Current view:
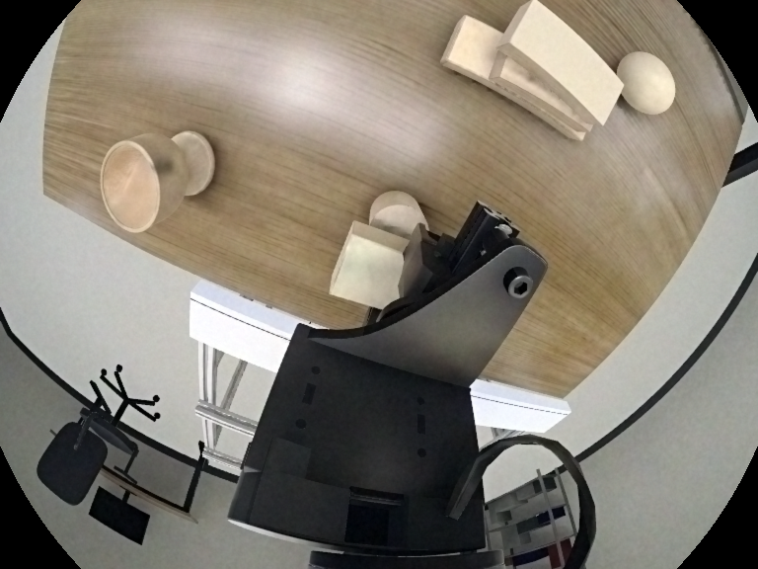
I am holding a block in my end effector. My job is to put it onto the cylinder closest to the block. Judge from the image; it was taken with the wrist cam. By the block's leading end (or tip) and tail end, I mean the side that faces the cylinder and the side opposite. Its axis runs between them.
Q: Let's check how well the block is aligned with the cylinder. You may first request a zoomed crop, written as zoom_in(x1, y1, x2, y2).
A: zoom_in(320, 180, 530, 390)
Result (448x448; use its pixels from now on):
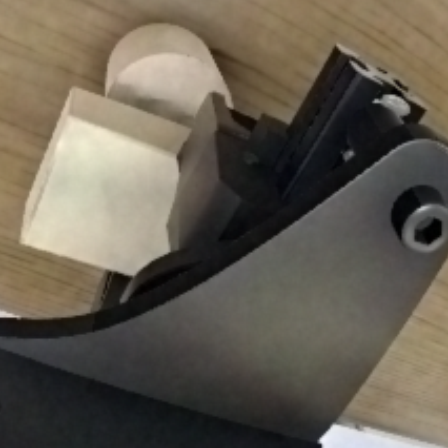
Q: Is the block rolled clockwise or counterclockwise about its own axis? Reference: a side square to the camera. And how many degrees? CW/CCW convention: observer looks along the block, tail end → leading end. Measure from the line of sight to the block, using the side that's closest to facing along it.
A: Clockwise, 34°
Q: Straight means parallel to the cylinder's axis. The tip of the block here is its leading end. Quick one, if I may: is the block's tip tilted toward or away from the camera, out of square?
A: Toward
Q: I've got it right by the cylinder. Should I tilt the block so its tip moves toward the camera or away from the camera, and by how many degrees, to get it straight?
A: Tip away from the camera, 4°
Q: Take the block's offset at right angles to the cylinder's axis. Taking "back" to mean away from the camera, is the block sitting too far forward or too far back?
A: too far back
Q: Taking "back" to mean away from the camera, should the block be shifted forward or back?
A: forward
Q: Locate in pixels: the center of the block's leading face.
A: (181, 192)
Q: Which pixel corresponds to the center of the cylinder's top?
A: (169, 114)
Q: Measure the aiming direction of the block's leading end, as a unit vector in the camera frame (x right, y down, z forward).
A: [-0.02, -0.59, 0.81]
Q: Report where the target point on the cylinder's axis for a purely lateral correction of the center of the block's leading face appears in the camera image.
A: (174, 140)
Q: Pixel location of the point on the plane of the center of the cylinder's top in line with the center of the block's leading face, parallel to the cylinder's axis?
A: (176, 163)
